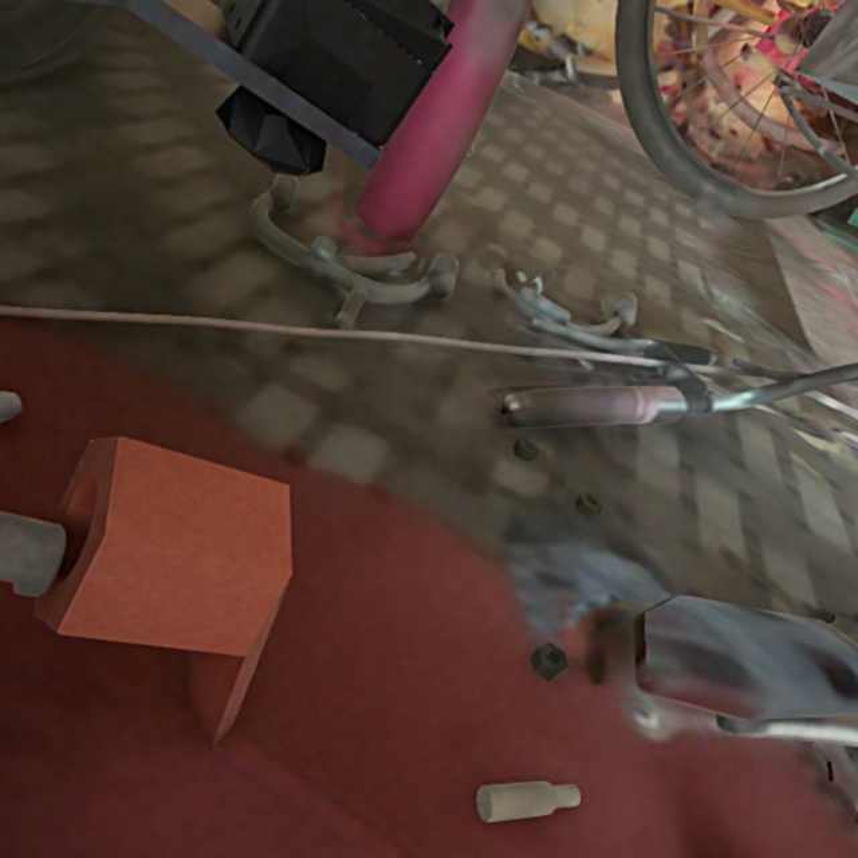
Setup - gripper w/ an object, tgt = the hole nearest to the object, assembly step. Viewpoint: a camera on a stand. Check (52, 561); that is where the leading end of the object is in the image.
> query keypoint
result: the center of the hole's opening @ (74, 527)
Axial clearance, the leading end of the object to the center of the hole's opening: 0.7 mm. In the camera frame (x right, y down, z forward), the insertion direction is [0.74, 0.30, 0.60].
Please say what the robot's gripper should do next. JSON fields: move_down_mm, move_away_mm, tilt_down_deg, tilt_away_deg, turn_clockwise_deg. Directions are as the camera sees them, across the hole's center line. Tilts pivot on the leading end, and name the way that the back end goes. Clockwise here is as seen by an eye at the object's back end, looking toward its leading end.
{"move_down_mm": -8.1, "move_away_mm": -7.0, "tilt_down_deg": 1, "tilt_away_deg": 1, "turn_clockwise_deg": 0}

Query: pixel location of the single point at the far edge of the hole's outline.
(61, 526)

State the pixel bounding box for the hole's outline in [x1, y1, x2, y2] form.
[52, 474, 97, 583]

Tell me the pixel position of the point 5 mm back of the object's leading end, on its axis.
(28, 556)

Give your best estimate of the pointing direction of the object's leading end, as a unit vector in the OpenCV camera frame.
[0.73, 0.32, 0.60]

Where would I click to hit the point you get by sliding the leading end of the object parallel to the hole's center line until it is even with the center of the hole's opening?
(55, 561)
